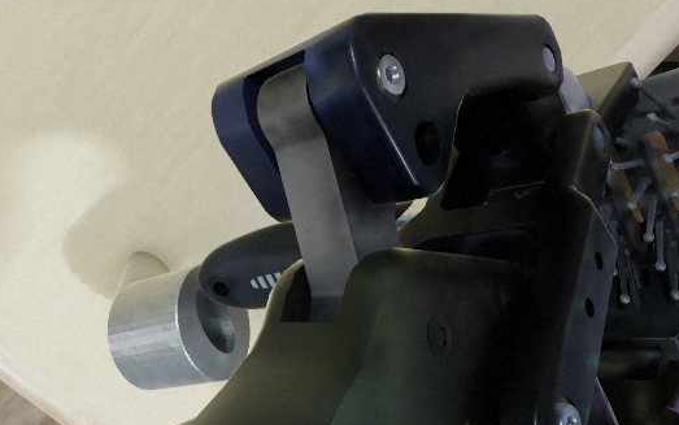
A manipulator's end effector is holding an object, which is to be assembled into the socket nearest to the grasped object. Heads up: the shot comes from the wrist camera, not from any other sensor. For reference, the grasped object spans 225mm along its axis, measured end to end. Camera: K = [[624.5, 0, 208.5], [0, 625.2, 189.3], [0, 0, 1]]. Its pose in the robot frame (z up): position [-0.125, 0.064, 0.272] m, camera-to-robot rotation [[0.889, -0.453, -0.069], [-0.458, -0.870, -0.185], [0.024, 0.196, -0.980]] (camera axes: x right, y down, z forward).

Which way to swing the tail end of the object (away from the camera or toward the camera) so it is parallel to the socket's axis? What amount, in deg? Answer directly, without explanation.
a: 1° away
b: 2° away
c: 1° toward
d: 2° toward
b

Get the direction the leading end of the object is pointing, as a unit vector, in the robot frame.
[-0.83, -0.01, -0.56]

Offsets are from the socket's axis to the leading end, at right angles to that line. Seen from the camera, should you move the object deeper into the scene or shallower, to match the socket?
Deeper

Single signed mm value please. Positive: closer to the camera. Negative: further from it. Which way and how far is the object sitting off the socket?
6.9

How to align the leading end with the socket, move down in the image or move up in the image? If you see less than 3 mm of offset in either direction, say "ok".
Down

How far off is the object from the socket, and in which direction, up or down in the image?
14.1 mm up

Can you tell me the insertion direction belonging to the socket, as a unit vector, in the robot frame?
[-0.85, 0.00, -0.53]

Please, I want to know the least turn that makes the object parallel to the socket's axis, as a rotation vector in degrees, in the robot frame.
[0, 2, -1]

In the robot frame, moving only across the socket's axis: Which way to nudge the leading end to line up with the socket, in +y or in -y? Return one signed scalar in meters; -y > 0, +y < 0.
0.0157

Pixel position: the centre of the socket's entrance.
(216, 320)

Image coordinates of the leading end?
(202, 285)

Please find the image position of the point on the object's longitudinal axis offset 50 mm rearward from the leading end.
(313, 257)

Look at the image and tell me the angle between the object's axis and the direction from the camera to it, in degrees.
49°

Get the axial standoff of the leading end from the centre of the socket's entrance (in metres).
0.0026 m

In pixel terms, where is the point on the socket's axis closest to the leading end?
(221, 319)

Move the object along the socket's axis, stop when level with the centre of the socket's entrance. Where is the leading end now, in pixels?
(197, 286)
